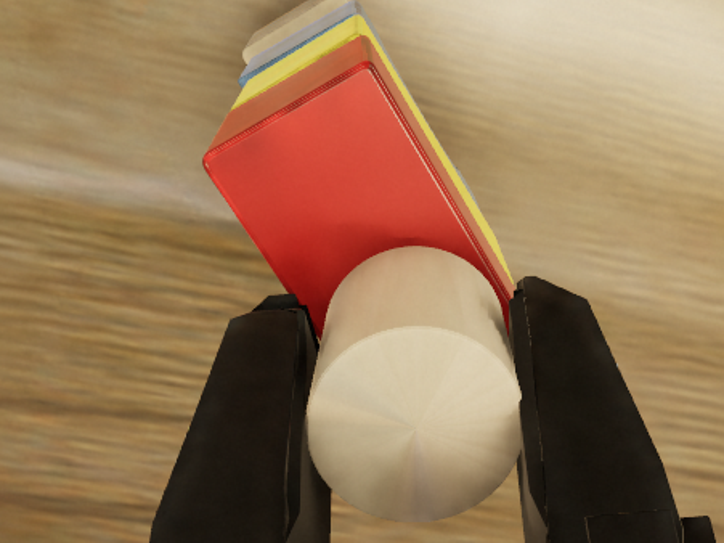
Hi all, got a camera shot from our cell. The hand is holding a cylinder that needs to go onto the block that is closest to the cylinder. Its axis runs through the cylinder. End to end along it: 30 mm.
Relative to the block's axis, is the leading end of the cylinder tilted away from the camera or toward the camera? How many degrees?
away, 1 deg
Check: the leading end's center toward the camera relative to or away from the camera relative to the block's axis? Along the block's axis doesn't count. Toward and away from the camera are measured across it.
away
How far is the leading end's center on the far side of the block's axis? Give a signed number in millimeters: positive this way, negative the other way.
+10.4
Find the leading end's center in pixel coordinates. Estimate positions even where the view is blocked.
(414,328)
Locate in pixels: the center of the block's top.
(384,270)
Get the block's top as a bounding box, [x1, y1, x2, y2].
[194, 58, 553, 457]
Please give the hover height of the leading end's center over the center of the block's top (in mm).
1.3 mm
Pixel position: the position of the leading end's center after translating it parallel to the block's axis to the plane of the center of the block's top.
(414,325)
